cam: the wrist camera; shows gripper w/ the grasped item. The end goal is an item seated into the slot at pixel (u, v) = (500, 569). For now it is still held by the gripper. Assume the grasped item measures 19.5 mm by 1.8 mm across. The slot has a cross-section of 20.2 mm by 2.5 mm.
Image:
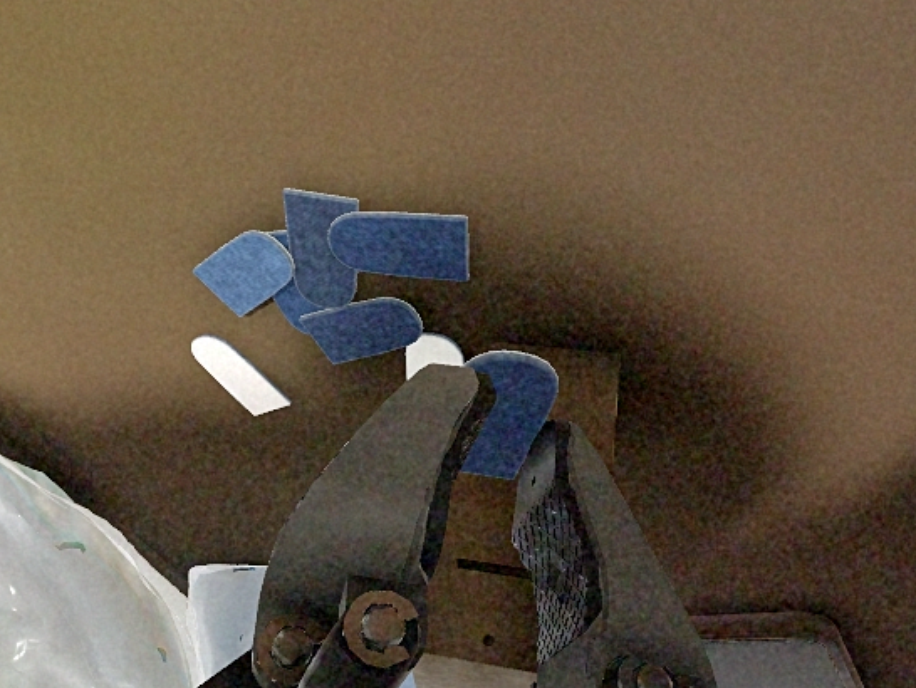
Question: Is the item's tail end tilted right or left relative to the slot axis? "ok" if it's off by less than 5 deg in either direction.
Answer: Right
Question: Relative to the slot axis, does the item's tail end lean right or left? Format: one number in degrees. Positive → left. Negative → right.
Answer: -15
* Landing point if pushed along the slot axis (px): [470, 537]
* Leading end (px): [467, 469]
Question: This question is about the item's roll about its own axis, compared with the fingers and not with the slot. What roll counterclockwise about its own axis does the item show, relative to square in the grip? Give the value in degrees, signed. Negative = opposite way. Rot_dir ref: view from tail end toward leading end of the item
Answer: 1
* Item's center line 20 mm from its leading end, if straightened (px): [464, 403]
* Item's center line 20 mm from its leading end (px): [493, 414]
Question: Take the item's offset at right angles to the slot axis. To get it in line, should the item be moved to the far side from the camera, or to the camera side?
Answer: To the camera side, 8.4 mm.
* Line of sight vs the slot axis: 29 deg
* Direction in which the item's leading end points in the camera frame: [-0.19, 0.55, 0.81]
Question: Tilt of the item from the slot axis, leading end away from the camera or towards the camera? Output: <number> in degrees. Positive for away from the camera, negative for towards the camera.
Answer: 6
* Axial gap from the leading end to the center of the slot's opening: 25.9 mm
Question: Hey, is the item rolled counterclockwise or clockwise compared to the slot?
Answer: Counterclockwise
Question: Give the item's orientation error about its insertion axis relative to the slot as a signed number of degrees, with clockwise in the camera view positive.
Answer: -9°
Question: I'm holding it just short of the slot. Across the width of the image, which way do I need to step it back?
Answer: To the right.
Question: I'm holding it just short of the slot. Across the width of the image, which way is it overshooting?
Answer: To the left.
